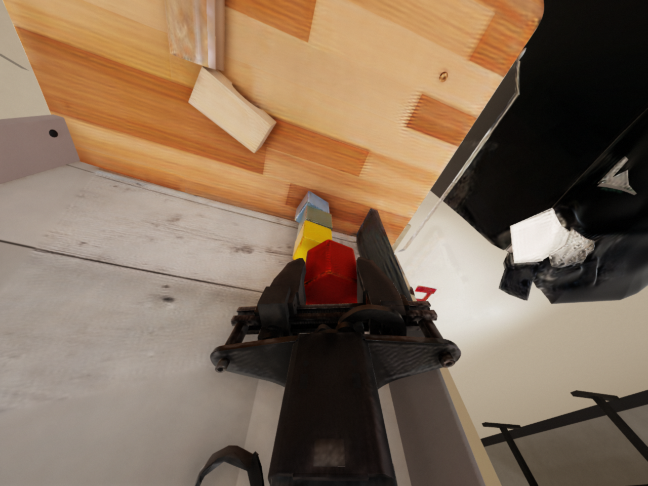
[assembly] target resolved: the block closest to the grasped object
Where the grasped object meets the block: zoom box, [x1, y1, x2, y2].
[280, 190, 430, 340]
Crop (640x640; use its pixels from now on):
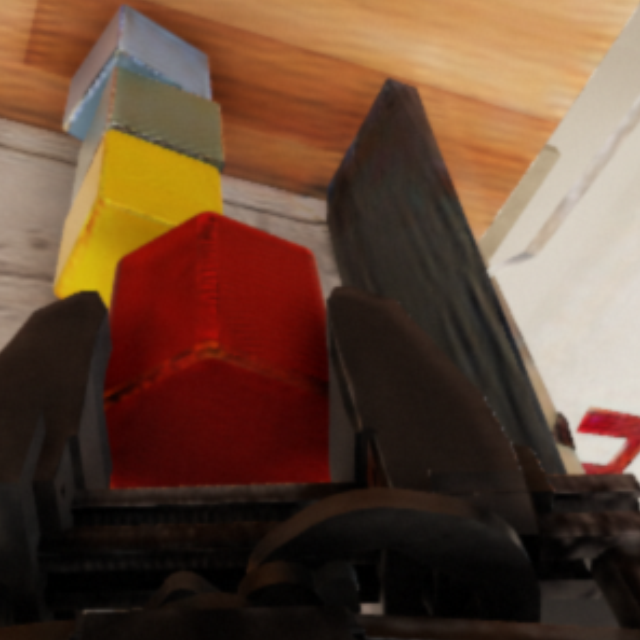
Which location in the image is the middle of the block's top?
x=136, y=271
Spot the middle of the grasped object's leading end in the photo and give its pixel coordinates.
x=218, y=302
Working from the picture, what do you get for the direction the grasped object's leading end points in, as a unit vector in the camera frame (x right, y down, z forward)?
[0.02, -0.51, 0.86]
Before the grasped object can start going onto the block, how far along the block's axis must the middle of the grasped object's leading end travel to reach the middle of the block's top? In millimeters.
17.3 mm
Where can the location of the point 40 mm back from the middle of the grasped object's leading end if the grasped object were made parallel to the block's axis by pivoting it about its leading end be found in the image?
x=228, y=472
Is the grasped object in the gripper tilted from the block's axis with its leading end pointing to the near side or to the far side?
far side
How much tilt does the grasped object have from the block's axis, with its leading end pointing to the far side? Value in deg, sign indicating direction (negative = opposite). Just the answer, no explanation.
6.4
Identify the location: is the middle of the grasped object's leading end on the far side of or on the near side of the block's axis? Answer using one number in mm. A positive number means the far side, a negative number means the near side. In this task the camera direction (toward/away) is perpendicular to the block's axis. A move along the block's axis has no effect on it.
-6.6
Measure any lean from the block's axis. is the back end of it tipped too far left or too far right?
left
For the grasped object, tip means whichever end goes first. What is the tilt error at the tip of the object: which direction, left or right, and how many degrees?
Right, 1.6°
